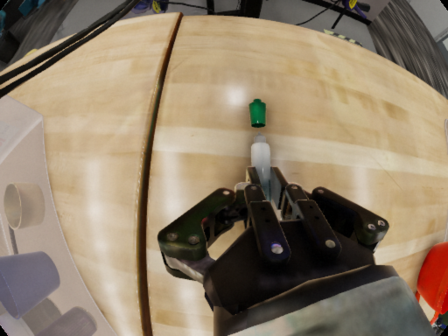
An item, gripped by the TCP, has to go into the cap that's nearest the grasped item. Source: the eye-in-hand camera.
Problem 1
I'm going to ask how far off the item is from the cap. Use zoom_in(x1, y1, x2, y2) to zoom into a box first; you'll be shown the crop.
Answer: zoom_in(210, 90, 310, 190)
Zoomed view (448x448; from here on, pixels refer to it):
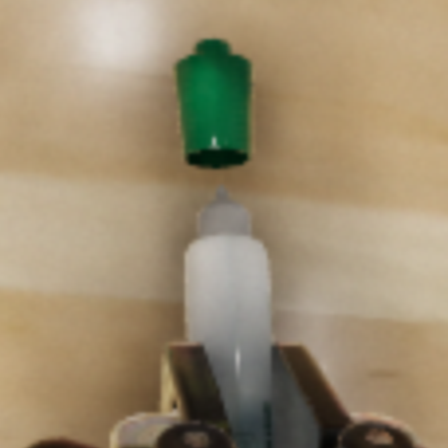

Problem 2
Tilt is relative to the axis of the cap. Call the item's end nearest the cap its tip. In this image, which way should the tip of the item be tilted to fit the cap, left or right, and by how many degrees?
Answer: Right, 2.0 degrees

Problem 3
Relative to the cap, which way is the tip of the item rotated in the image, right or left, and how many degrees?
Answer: Left, 2.0 degrees

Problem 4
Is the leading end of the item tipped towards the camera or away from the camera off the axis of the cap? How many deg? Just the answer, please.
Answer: Away, 11.2°

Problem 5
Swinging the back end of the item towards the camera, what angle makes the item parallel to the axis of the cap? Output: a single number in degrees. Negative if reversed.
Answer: -11.2

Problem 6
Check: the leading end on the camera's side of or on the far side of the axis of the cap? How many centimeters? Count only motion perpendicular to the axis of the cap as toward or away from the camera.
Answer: Hard to tell from this view: probably between 0.60 cm to the camera's side and 0.60 cm to the far side. I'd look again from closer, or from another side.

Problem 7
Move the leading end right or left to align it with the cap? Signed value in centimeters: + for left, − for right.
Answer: 0.06
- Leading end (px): (220, 186)
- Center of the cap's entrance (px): (217, 158)
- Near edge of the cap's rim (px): (216, 148)
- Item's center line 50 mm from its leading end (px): (233, 410)
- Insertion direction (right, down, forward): [0.01, -1.00, 0.10]
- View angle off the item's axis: 62.2°
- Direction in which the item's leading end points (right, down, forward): [0.01, -0.96, 0.29]
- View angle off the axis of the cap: 71.5°
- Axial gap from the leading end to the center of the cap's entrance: 0.57 cm
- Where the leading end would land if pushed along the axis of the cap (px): (220, 161)
